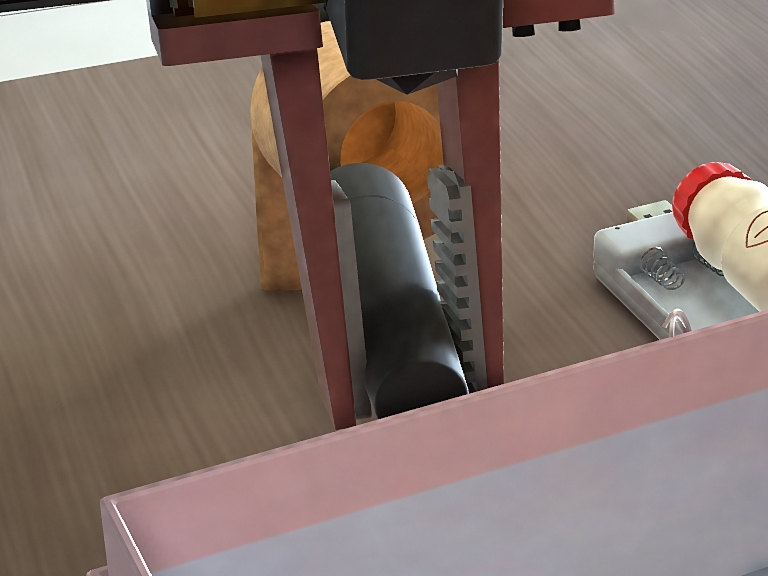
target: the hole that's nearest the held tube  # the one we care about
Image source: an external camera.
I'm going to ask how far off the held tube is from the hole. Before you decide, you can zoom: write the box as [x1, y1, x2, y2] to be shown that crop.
[180, 60, 590, 470]
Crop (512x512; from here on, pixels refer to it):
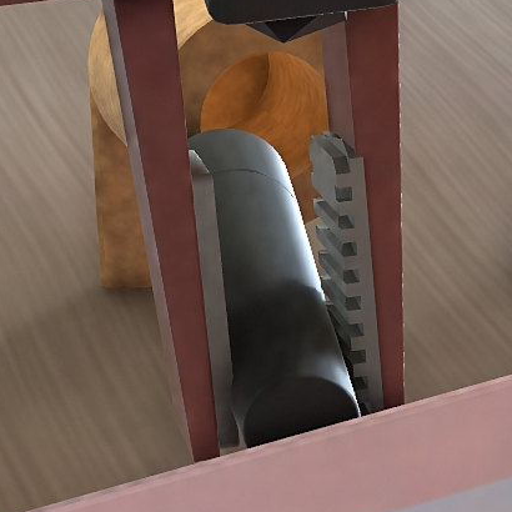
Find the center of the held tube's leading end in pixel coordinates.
(220, 189)
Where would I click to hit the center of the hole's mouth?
(267, 119)
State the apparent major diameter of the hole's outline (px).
139 px
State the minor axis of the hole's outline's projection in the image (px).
127 px
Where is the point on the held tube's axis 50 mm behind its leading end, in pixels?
(265, 320)
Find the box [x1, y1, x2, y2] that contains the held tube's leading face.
[152, 126, 288, 251]
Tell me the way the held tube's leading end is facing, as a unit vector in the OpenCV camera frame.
[-0.15, -0.43, 0.89]
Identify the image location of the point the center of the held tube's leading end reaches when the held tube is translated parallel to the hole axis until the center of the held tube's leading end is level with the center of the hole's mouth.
(206, 175)
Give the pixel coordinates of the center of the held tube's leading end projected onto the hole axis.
(282, 132)
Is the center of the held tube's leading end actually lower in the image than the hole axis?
yes
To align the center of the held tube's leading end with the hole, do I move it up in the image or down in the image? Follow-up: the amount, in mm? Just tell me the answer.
up, 9.4 mm
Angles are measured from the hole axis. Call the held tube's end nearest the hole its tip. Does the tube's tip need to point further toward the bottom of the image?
Yes
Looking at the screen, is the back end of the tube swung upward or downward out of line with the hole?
downward
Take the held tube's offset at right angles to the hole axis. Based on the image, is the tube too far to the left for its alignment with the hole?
Yes
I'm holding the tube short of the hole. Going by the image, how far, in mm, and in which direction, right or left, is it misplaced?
11.0 mm, left
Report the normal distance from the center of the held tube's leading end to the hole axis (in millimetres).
14.5 mm
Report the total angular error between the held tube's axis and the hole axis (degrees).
11°
